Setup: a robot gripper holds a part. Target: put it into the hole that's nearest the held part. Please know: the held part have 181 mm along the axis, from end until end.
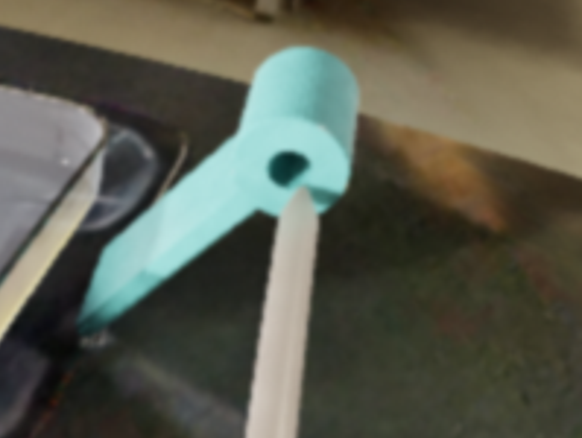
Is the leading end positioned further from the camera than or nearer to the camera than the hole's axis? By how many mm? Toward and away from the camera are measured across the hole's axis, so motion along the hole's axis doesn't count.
2.6 mm further
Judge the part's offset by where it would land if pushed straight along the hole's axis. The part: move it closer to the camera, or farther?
Closer
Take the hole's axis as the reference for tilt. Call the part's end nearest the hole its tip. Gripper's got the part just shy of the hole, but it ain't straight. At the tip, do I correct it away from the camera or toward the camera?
Toward
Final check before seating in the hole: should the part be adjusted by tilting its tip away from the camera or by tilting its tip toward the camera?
It should be adjusted by tilting its tip 1.8° toward the camera.
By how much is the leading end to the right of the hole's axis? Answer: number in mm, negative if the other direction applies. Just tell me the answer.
2.4
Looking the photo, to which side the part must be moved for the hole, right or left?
Left
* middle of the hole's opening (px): (289, 170)
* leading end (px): (303, 190)
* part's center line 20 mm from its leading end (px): (290, 268)
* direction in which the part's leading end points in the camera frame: [0.06, -0.69, 0.73]
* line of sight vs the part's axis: 32.1°
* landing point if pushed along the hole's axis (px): (303, 187)
